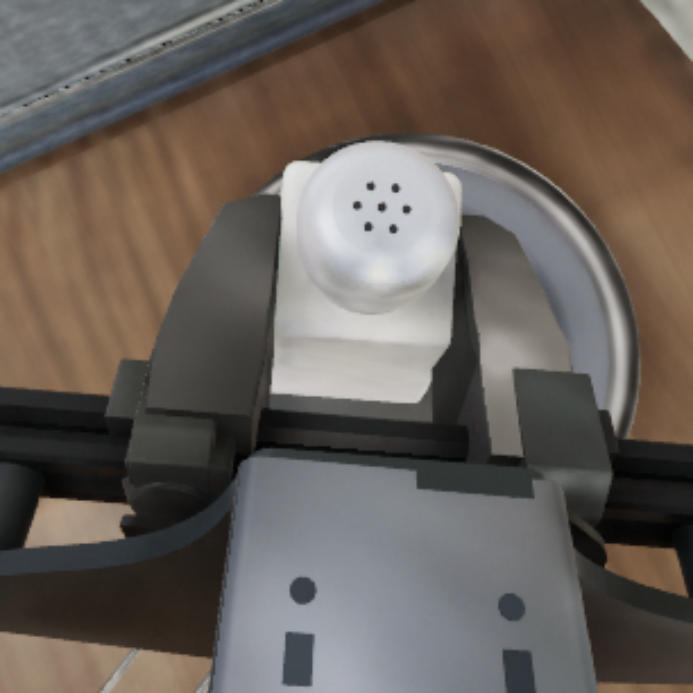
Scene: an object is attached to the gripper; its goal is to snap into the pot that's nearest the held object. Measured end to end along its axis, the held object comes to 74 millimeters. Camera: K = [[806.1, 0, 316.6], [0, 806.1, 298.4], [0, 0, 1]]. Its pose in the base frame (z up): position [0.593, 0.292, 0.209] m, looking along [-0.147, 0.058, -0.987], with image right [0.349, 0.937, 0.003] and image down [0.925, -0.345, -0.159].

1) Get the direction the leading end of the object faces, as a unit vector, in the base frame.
[0.06, -0.04, -1.00]
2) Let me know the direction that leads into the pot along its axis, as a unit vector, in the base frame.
[0.00, 0.00, -1.00]
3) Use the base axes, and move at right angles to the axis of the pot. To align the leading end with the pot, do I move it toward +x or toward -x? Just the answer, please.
+x
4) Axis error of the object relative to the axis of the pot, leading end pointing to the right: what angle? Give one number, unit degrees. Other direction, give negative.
-1
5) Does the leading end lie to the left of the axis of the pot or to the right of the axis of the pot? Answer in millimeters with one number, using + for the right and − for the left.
-14.7
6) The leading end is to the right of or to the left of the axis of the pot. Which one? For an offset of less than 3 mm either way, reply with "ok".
Left
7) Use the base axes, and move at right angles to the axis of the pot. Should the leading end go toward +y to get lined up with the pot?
Yes
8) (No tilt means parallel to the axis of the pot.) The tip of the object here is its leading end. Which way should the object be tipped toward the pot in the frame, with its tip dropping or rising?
rising
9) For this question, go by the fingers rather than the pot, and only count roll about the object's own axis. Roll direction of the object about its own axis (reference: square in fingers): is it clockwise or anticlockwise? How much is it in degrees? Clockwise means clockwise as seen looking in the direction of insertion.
0°
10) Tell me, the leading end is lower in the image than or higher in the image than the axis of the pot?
Higher
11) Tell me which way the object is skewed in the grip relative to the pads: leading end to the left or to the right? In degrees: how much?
1° right
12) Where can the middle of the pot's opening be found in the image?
x=412, y=349
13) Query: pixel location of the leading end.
x=347, y=321
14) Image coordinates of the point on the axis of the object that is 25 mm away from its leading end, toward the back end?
x=355, y=295
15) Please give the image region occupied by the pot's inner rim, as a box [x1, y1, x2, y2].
[202, 147, 624, 568]
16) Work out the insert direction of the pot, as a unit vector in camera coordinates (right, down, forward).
[0.00, 0.16, 0.99]
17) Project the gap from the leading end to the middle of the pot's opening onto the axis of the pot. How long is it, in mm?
Hard to tell from nearly end-on: probably 1 to 20 mm. A look from the side would help.
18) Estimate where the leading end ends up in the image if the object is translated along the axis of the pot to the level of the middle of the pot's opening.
x=346, y=323
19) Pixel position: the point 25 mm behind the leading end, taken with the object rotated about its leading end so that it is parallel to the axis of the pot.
x=352, y=303
